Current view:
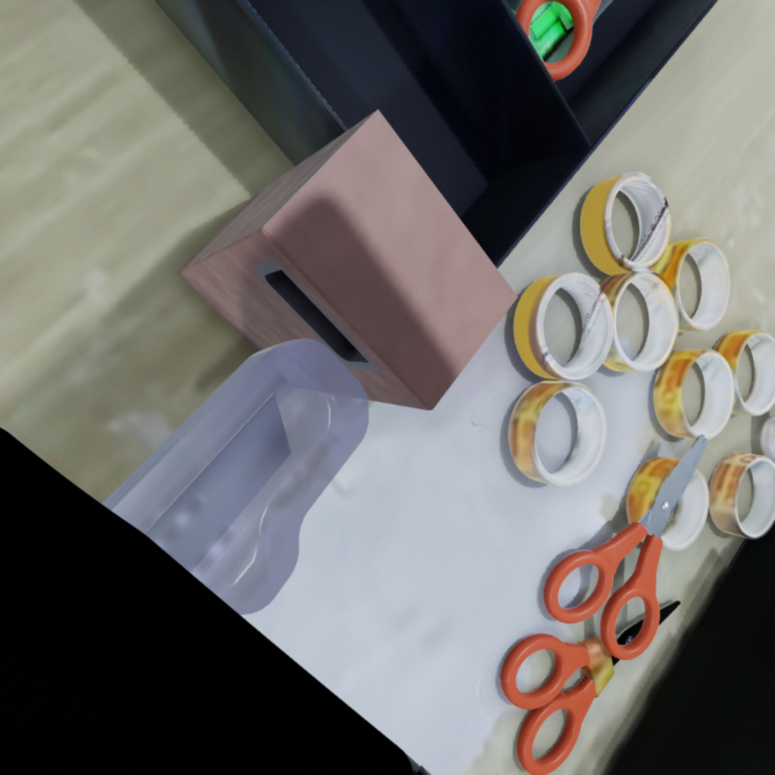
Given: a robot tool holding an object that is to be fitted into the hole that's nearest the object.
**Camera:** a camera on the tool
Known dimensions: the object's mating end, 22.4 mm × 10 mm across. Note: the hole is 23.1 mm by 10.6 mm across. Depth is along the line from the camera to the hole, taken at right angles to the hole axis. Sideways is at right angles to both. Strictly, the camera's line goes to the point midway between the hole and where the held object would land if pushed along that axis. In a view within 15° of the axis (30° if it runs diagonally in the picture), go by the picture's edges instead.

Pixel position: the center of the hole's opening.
x=315, y=319
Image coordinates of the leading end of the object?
x=331, y=370
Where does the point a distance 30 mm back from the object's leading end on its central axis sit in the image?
x=215, y=503
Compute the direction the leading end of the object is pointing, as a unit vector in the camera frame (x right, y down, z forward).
[0.53, -0.68, 0.50]
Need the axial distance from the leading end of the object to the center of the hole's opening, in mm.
6.6 mm
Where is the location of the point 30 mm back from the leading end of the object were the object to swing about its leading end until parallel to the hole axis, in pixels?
x=215, y=508
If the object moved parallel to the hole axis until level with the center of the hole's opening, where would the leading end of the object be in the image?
x=354, y=343
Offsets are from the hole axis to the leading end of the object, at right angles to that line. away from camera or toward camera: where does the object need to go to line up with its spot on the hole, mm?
away from camera, 4.6 mm
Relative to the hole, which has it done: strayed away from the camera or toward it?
toward
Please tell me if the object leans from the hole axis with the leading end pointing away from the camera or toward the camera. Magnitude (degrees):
away, 13.2°
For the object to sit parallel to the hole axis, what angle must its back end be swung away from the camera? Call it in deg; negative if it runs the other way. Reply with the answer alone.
13.2
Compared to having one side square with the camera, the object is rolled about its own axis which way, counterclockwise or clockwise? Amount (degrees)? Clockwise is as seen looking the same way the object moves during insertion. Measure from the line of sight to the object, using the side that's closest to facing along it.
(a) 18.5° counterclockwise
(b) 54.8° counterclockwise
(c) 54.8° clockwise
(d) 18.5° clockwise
d
